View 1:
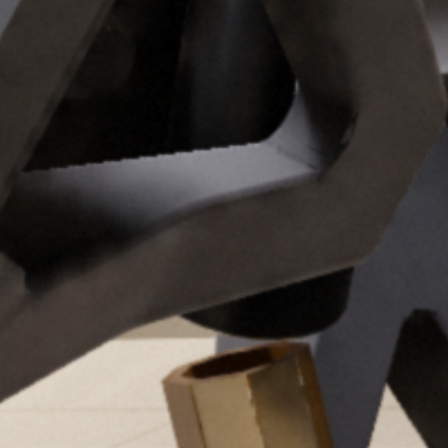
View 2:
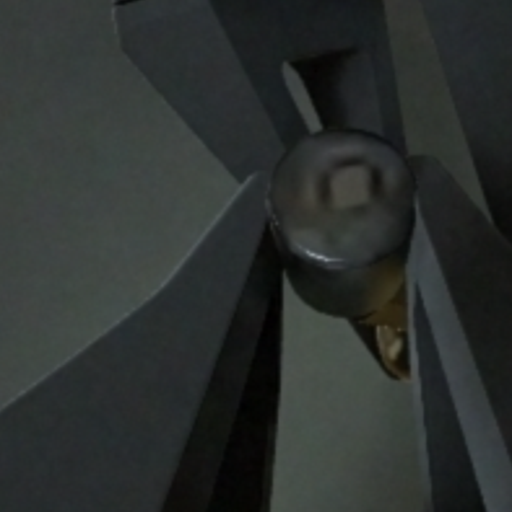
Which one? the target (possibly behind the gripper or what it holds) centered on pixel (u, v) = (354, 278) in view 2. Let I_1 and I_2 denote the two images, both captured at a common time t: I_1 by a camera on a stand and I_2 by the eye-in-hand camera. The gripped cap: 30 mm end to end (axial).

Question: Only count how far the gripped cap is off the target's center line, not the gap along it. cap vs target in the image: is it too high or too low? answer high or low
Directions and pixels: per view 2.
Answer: high
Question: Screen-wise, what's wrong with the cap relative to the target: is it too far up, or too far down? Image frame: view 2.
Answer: It's too far up on the screen.
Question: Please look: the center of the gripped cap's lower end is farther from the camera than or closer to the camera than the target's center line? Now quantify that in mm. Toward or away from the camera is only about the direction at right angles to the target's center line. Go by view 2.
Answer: 0 mm
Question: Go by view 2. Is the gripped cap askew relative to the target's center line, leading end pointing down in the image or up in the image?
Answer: down
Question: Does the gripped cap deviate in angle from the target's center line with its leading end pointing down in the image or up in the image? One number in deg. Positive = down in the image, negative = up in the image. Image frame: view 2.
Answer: 12
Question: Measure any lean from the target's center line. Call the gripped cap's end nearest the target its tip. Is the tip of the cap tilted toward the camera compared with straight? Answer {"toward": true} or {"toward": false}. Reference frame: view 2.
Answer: {"toward": false}
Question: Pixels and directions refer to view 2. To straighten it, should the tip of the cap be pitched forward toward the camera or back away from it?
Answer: The tip should be pitched forward toward the camera.
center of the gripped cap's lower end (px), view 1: (245, 297)
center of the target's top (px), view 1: (235, 361)
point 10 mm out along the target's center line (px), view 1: (206, 237)
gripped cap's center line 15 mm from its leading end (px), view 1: (274, 122)
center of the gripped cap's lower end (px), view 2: (345, 260)
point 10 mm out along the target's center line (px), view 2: (318, 267)
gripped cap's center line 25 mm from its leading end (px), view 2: (343, 206)
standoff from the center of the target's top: 5 mm
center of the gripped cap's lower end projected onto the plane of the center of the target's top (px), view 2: (362, 266)
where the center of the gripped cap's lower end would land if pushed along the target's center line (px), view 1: (259, 355)
